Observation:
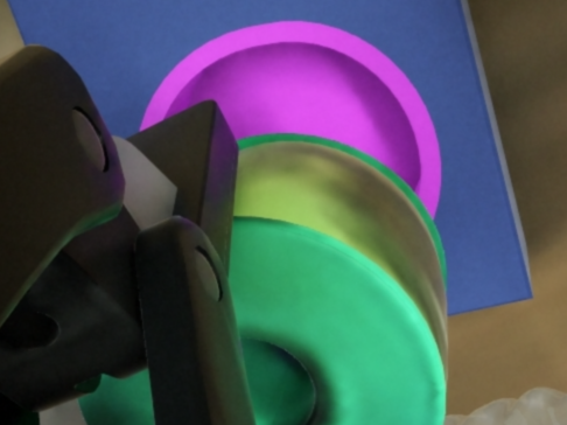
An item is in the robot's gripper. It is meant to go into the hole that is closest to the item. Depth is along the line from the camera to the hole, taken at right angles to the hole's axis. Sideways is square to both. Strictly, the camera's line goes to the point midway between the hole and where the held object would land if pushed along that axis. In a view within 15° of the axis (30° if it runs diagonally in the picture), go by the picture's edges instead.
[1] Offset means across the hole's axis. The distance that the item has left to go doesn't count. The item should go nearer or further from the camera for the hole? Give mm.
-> Nearer, 2.2 mm.

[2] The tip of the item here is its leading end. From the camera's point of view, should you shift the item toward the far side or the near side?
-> The near side

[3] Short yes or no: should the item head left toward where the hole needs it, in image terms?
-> Yes

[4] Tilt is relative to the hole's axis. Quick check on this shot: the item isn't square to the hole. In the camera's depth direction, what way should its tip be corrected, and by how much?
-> Away from the camera, 2°
